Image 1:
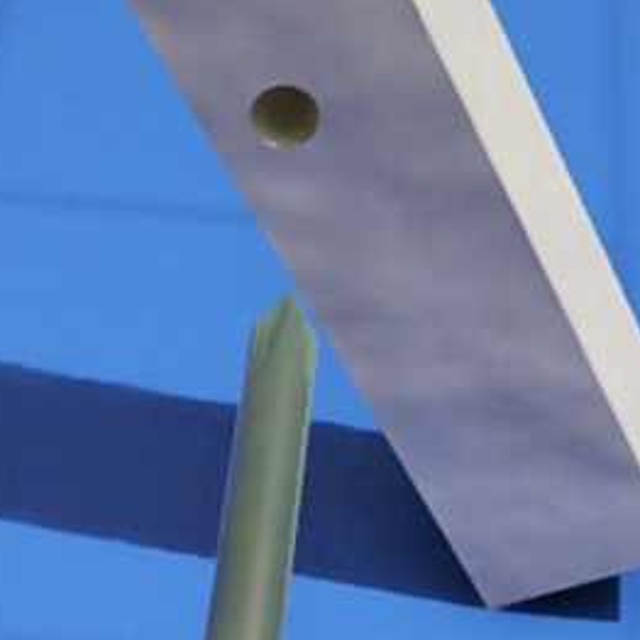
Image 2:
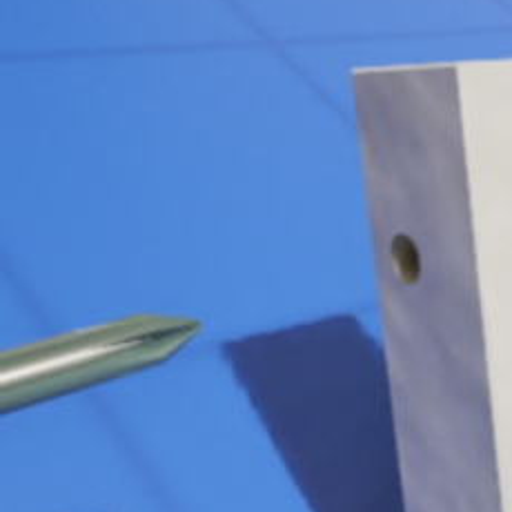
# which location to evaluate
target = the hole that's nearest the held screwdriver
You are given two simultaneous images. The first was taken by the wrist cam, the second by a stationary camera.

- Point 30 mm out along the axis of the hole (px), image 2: (168, 305)

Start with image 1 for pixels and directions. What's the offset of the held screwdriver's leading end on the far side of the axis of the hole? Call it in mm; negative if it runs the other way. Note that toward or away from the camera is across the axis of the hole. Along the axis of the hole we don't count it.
0.6

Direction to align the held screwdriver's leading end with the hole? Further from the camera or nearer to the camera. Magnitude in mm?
Nearer, 0.6 mm
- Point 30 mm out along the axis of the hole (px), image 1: (252, 300)

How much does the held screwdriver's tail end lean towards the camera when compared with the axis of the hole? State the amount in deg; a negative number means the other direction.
-6
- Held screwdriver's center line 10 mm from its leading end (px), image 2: (102, 353)
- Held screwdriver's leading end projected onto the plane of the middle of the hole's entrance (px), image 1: (315, 126)
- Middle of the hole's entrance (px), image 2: (405, 259)
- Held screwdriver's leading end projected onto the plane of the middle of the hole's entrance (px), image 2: (416, 278)
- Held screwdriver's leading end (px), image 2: (198, 324)
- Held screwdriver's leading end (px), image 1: (289, 297)
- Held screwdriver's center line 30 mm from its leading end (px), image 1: (255, 557)
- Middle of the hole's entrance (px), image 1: (284, 117)
